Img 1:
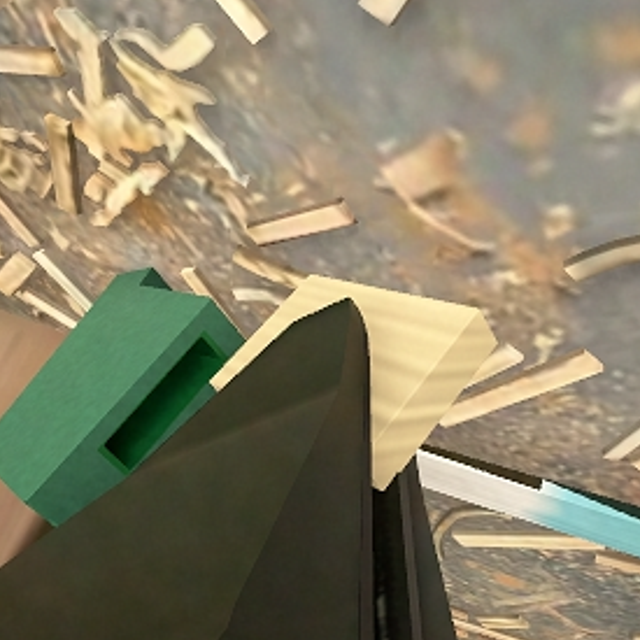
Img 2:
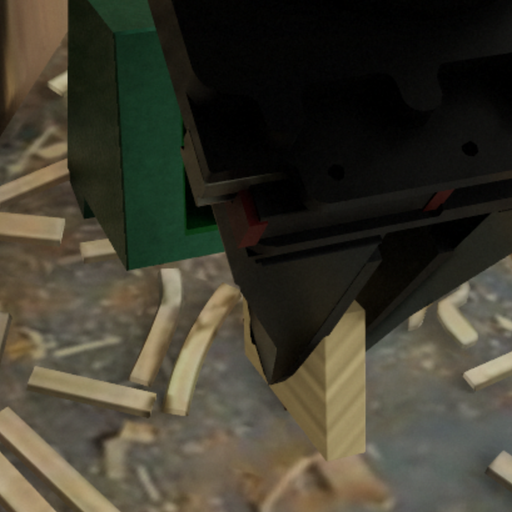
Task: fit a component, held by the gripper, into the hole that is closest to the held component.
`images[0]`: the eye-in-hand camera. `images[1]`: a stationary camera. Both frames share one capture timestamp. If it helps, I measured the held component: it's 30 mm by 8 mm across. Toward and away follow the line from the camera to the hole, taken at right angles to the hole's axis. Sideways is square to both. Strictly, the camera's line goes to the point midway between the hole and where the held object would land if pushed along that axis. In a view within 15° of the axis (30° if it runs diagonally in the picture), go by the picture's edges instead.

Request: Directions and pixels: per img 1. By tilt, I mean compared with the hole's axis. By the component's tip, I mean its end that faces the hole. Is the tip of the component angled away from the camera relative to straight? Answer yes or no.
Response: yes
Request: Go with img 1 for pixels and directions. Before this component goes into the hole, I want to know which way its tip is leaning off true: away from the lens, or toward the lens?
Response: Away from the lens
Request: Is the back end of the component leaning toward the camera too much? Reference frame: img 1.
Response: Yes
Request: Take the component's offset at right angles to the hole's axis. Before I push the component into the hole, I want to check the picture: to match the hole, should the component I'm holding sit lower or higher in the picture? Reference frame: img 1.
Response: lower
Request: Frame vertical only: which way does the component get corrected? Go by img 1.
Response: Toward the bottom
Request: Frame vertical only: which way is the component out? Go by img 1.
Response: Toward the top
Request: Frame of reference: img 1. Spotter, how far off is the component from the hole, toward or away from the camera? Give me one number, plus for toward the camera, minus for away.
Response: -4.6 mm
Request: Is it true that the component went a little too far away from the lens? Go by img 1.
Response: Yes
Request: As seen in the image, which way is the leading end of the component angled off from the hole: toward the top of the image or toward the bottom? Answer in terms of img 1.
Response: top
